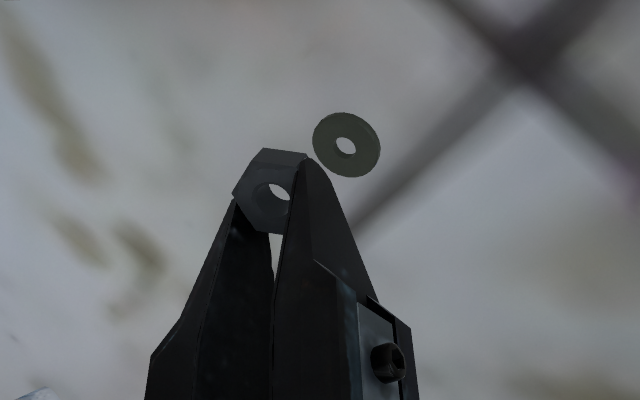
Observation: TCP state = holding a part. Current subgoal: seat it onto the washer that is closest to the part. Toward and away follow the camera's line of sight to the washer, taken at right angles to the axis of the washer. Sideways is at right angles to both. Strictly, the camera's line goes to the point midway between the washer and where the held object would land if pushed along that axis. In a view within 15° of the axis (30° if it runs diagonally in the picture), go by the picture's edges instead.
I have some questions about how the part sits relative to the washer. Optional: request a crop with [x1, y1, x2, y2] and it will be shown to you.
[190, 10, 430, 250]
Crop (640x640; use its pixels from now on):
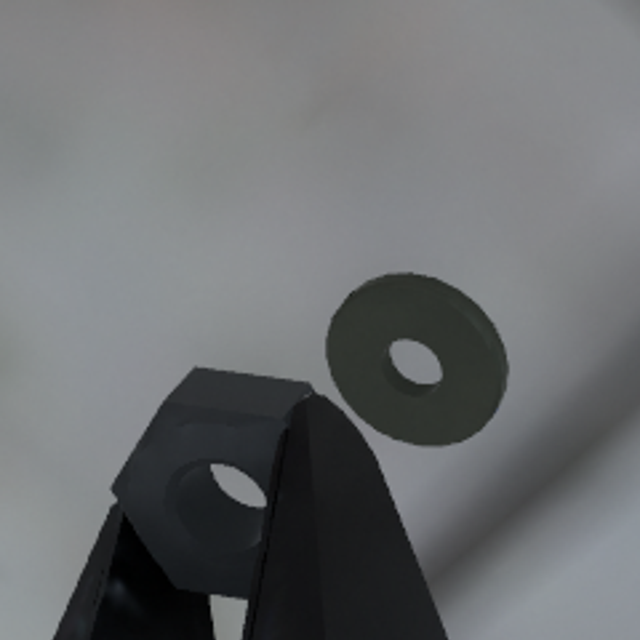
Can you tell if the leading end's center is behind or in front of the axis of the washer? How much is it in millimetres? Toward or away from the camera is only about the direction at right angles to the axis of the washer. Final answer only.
In front, 1 mm
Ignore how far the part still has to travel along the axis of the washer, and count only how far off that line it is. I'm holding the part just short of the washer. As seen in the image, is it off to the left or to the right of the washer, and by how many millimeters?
To the left, 5 mm
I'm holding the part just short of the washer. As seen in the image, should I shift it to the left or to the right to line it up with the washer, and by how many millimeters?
To the right, 5 mm
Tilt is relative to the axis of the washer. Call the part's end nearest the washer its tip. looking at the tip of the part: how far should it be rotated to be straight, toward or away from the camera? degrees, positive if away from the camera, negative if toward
-10°
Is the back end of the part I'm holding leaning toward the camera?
Yes.
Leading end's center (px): (256, 462)
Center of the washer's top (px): (411, 368)
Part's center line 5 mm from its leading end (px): (234, 492)
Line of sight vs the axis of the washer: 37 degrees
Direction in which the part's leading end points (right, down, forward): [0.28, -0.46, 0.85]
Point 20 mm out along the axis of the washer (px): (317, 497)
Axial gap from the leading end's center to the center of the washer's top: 22 mm
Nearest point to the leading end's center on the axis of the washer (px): (306, 511)
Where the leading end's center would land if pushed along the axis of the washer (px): (367, 324)
